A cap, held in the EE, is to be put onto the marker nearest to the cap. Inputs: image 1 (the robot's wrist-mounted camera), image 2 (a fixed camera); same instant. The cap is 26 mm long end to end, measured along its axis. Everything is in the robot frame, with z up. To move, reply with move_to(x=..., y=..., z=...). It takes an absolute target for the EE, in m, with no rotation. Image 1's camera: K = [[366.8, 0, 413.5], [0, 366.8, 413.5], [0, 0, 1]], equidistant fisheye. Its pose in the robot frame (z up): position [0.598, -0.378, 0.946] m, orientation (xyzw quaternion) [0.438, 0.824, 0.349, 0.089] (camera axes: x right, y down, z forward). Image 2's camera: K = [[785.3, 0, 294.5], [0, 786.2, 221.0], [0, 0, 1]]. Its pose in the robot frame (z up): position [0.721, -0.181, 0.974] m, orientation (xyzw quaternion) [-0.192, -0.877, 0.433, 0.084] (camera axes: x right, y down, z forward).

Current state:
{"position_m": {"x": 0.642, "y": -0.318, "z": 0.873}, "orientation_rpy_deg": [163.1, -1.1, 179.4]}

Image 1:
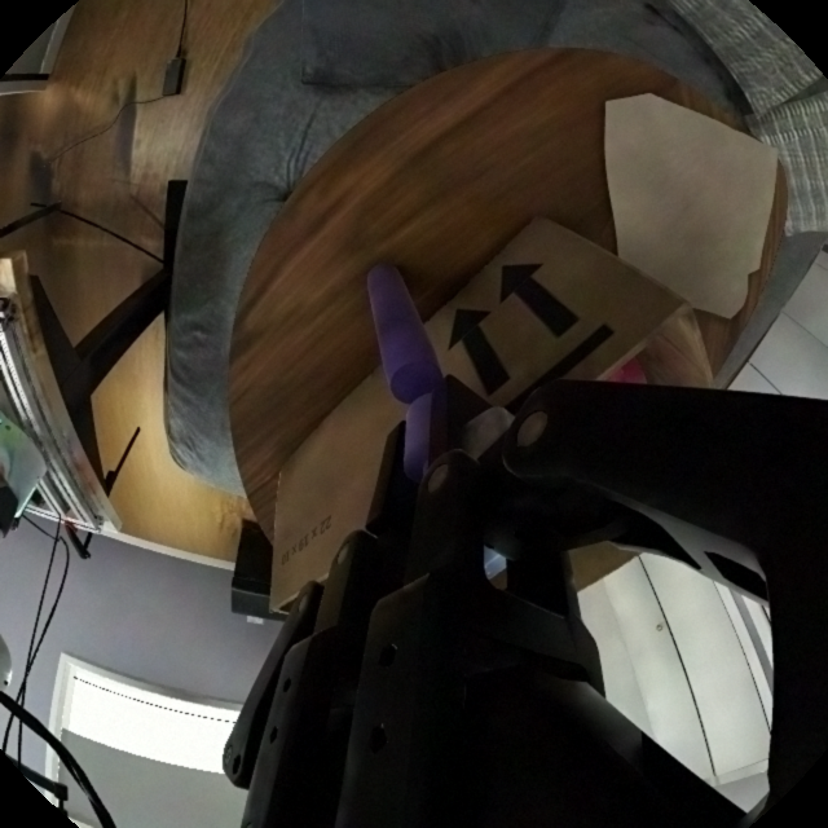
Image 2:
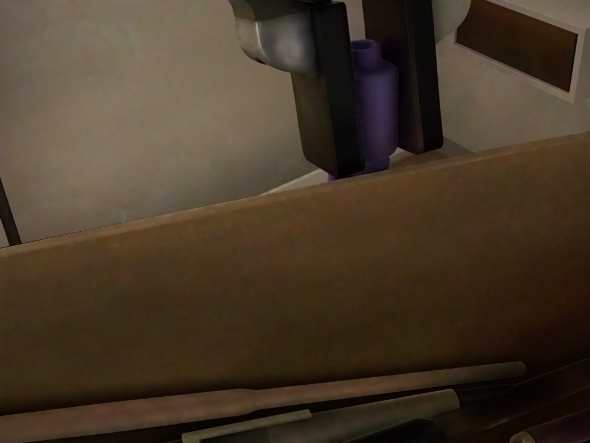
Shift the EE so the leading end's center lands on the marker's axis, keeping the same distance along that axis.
move_to(x=0.640, y=-0.325, z=0.873)
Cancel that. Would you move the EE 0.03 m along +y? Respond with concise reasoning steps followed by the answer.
Now at {"x": 0.642, "y": -0.318, "z": 0.873}
Move by {"x": 0.000, "y": 0.030, "z": 0.000}
x: 0.642 + 0.000 = 0.642
y: -0.318 + 0.030 = -0.288
z: 0.873 + 0.000 = 0.873
=> move_to(x=0.642, y=-0.288, z=0.873)
